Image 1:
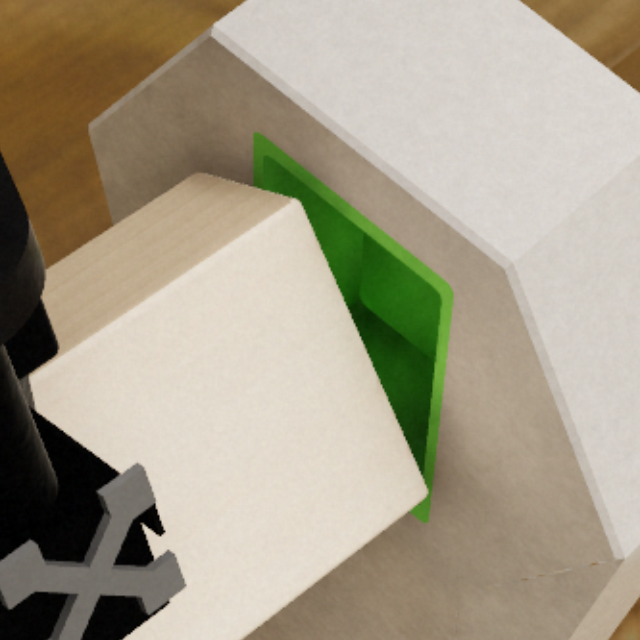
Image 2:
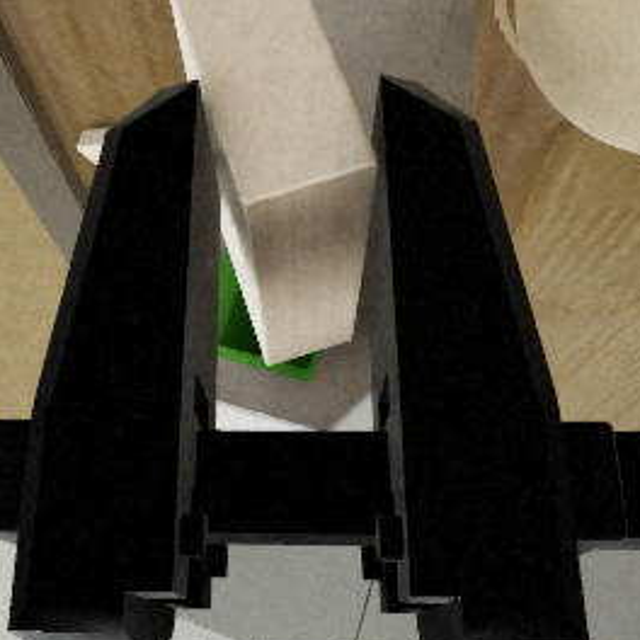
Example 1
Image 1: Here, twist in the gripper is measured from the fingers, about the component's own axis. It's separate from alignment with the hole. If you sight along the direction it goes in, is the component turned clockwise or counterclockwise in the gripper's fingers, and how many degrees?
Counterclockwise, 18 degrees
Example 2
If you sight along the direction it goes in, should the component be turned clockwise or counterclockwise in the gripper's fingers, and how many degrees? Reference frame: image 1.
Clockwise, 18 degrees
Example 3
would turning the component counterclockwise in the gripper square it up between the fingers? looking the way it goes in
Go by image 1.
no
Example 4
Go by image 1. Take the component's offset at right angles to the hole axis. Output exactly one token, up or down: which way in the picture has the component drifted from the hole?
up
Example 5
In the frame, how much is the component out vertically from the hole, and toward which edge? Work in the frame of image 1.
2 mm, toward the top edge
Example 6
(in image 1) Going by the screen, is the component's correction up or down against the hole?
The correction is down on the screen.
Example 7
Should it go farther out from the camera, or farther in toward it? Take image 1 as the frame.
Farther out from the camera, 2 mm.
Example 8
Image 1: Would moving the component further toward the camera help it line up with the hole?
No
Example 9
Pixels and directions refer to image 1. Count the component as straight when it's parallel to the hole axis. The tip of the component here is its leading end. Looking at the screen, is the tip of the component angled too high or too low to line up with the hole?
Too low
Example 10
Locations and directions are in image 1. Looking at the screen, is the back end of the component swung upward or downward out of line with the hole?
upward
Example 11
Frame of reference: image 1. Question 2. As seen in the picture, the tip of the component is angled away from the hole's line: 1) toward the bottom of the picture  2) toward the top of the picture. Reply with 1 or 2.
1
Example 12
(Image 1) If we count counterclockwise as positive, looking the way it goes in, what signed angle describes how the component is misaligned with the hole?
35°
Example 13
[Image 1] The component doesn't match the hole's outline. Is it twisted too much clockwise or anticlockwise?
anticlockwise
